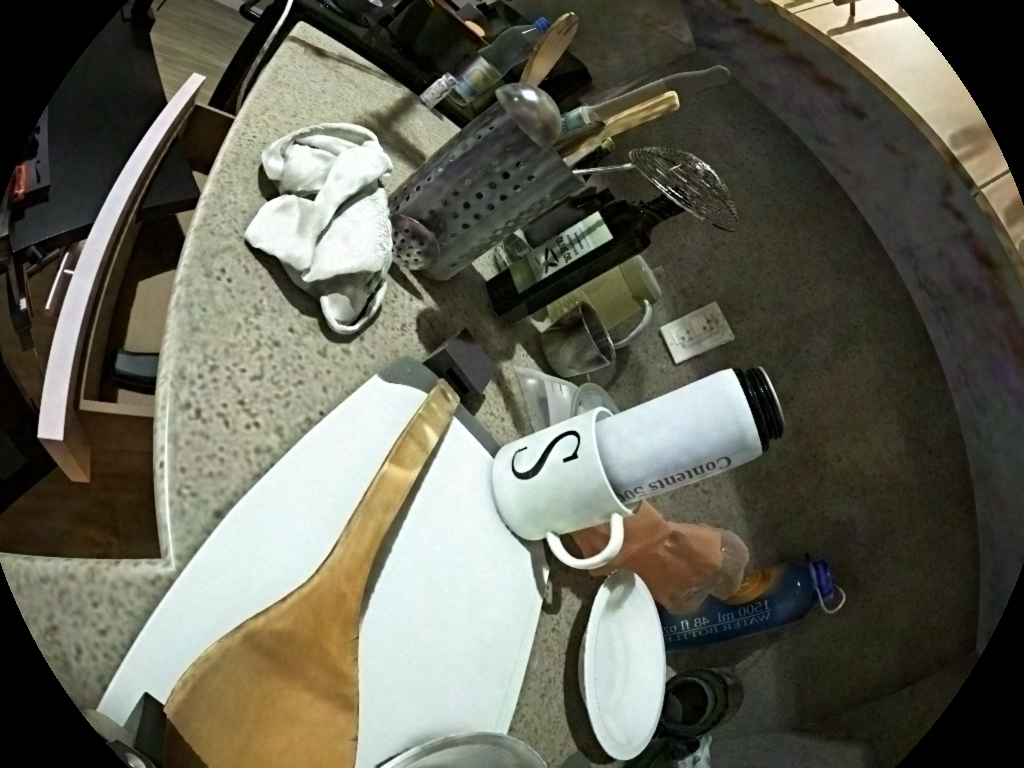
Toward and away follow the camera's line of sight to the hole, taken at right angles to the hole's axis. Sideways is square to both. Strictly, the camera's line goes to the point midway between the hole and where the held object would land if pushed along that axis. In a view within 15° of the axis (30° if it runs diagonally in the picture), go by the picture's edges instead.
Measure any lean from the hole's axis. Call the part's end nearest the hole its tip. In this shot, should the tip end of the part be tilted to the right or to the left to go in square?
It should be tilted to the right.

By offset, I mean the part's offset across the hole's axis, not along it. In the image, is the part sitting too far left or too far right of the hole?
Left

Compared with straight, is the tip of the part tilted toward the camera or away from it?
The tip is tilted 15° away from the camera.

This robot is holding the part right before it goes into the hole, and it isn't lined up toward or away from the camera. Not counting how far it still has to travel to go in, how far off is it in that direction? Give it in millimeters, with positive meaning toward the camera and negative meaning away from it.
-2 mm
